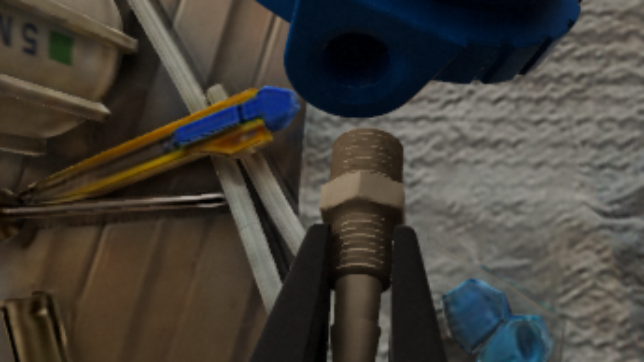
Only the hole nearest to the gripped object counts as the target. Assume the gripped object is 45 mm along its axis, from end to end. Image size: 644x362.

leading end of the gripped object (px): (368, 147)
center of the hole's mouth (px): (355, 66)
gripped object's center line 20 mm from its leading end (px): (362, 238)
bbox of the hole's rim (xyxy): [311, 31, 399, 100]
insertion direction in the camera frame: [-0.05, -0.66, 0.75]
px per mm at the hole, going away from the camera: 4.0
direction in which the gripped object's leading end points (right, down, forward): [-0.02, -0.75, 0.66]
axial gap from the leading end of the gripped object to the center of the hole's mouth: 14.5 mm
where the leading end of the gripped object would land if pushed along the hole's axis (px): (370, 98)
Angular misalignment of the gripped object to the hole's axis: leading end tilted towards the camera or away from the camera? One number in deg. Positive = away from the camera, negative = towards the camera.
-8
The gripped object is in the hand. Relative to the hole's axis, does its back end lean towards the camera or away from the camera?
away
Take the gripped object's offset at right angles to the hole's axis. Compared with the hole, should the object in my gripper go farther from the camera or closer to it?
It should go closer to the camera.
